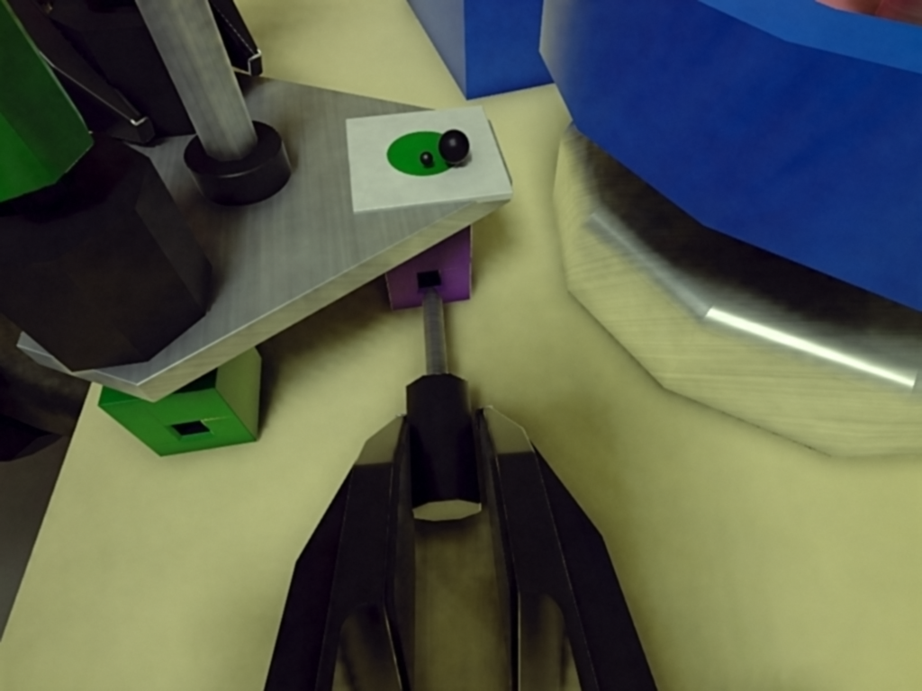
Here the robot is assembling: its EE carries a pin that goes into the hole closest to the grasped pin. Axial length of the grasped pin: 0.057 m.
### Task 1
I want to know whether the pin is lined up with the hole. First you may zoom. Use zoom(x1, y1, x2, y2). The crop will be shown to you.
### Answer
zoom(320, 240, 480, 400)
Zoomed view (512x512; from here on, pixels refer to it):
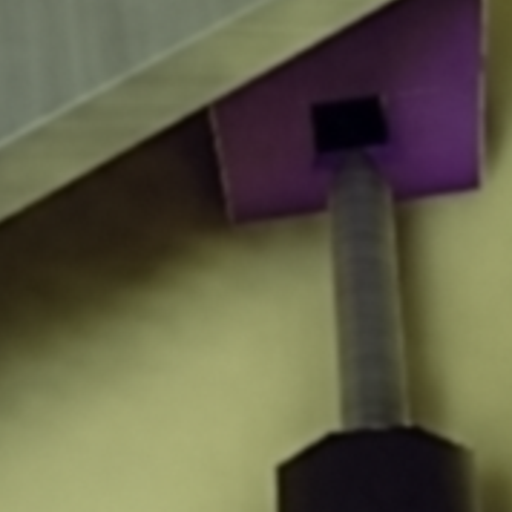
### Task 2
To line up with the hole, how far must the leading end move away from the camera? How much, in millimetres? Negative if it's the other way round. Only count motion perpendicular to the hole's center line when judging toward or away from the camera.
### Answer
0.2
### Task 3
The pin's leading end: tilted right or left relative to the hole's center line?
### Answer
Right
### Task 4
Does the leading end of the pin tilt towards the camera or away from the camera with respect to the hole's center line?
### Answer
Towards
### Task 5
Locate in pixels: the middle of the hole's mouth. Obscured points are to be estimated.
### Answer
(351, 129)
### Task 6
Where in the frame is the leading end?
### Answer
(356, 154)
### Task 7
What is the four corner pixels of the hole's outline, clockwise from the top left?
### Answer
(310, 109), (385, 97), (390, 149), (317, 160)
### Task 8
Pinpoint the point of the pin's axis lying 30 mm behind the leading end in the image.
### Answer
(377, 482)
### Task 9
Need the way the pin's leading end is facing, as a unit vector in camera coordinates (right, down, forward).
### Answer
[-0.08, -0.84, 0.54]
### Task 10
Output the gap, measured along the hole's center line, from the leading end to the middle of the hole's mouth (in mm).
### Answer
2.9 mm
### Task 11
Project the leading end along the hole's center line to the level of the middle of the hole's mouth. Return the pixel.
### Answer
(351, 128)
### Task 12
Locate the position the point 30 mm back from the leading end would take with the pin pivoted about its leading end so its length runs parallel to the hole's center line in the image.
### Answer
(413, 470)
